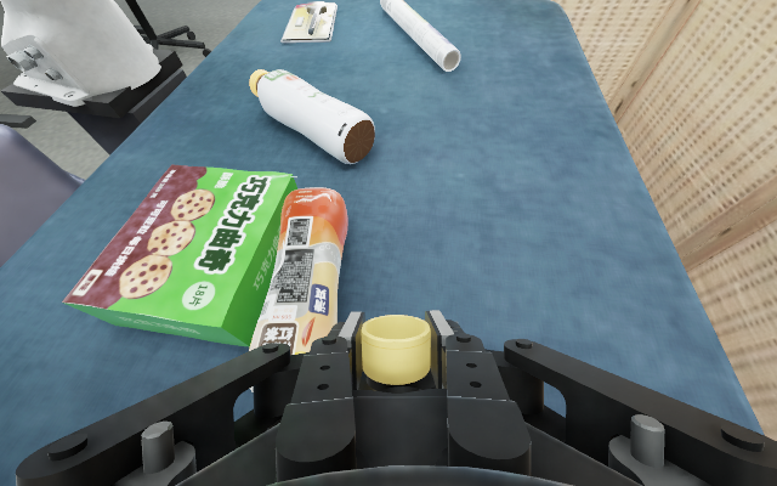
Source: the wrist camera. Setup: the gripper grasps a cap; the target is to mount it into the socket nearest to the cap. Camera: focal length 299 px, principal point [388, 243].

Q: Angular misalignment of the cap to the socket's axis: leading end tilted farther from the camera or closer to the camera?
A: Farther

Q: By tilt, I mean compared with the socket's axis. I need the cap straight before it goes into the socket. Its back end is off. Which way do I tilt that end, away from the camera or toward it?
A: Away from the camera.

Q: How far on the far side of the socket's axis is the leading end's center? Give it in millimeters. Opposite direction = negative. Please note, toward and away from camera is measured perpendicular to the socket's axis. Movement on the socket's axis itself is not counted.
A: +2

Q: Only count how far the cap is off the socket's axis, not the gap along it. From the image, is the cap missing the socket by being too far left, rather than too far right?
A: Yes

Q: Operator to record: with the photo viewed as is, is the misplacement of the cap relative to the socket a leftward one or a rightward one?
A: Leftward

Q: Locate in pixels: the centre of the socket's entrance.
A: [401, 377]

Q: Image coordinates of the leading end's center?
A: [396, 366]

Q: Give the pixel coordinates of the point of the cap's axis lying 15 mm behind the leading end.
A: [395, 334]

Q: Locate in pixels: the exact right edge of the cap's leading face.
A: [430, 366]

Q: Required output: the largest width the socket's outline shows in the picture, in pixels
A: 71 px

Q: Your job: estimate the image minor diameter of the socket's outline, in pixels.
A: 32 px

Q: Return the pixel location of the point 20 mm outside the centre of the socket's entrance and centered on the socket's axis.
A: [400, 332]

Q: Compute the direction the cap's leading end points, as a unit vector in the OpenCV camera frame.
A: [0.02, 0.99, 0.10]

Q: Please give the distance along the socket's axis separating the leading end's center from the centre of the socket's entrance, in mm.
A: 4 mm

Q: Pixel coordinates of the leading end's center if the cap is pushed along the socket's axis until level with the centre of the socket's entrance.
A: [396, 376]
